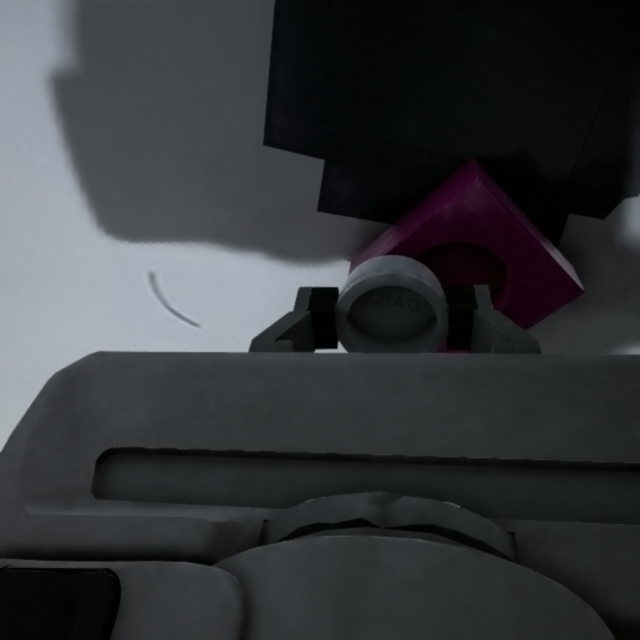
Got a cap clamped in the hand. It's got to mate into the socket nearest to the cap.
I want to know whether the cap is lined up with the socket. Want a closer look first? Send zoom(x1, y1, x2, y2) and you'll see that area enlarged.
zoom(230, 90, 580, 440)
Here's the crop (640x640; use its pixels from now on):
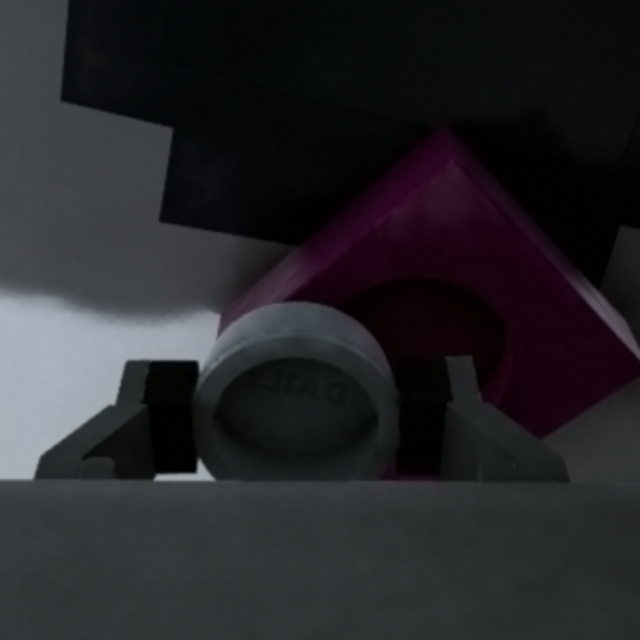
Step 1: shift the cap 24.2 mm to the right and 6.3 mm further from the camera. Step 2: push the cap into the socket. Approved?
Yes. It's already straight, so go ahead.
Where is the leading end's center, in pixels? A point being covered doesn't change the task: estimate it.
(295, 380)
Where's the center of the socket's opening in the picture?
(410, 366)
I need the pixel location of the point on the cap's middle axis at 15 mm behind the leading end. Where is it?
(294, 419)
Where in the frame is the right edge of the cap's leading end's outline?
(387, 376)
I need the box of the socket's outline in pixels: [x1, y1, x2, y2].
[311, 277, 512, 447]
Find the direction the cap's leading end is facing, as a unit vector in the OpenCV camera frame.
[0.12, -0.53, 0.84]
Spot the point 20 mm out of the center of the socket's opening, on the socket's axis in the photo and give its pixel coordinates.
(416, 416)
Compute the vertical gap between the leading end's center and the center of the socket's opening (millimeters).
14.9 mm
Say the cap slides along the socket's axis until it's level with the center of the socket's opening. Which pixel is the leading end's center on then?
(297, 345)
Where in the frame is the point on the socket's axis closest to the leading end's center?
(414, 402)
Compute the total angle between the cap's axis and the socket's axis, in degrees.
1°
